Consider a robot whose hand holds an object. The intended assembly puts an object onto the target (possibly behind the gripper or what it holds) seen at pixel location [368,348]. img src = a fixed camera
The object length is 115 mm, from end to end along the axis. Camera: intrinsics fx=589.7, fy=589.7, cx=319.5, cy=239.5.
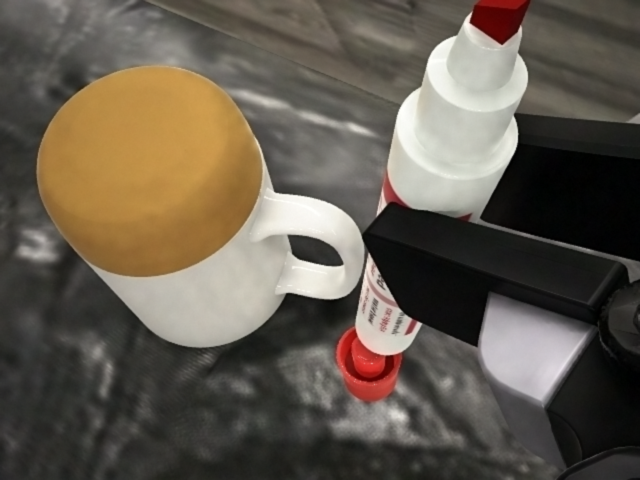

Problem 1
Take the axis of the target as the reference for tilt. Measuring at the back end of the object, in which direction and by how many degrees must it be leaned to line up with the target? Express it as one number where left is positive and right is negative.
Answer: +6°
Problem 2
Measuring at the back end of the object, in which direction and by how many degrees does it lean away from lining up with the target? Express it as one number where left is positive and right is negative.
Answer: -6°
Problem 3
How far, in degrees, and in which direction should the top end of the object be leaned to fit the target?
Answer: 6° to the left
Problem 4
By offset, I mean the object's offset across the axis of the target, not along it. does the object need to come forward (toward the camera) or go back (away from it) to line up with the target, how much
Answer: forward, 5.5 mm
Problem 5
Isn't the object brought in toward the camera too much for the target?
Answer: No
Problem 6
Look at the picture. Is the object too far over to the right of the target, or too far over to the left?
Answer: right
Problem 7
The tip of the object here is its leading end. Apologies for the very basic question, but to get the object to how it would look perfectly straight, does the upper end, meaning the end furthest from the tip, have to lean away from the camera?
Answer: Yes
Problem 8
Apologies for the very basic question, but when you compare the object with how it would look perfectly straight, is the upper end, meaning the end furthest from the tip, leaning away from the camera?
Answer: No
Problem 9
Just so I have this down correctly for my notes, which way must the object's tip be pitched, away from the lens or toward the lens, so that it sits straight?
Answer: Toward
